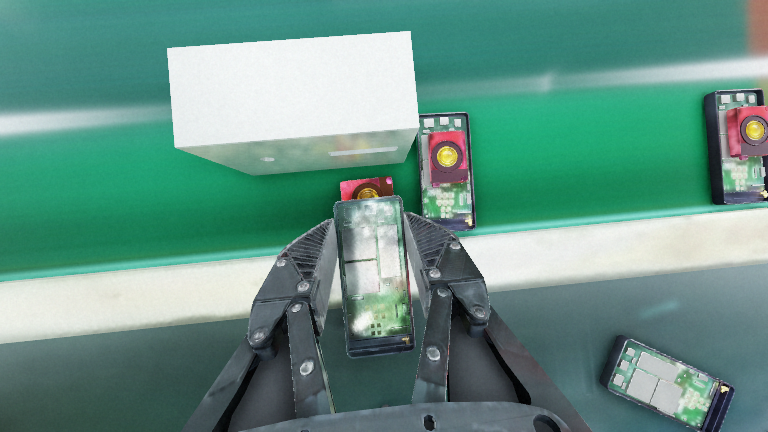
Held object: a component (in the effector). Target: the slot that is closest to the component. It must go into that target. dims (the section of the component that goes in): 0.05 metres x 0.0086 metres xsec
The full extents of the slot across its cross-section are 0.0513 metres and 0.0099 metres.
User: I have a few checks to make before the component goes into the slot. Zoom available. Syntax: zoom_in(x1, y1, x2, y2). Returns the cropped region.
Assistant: zoom_in(160, 40, 480, 360)
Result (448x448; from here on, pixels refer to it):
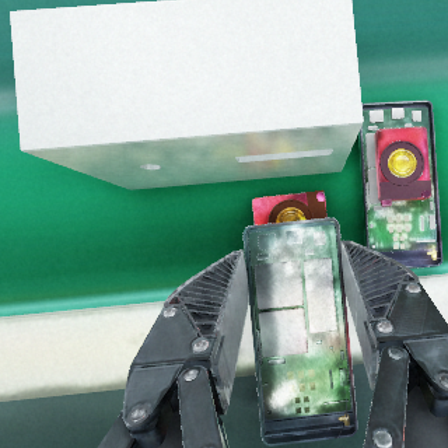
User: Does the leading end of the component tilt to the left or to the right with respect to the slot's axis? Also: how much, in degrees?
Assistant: 1° left
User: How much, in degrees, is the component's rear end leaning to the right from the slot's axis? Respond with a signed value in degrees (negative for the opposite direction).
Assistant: 1
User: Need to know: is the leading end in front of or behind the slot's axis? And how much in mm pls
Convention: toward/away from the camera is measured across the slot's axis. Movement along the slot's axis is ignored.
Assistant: Hard to tell from this view: probably between 11 mm in front and 0 mm. A closer look or another angle would help.
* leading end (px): (291, 222)
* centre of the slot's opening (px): (284, 155)
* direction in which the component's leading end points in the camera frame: [-0.10, -0.99, 0.00]
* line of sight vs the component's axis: 85°
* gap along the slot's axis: 36 mm
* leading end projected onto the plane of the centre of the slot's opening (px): (284, 153)
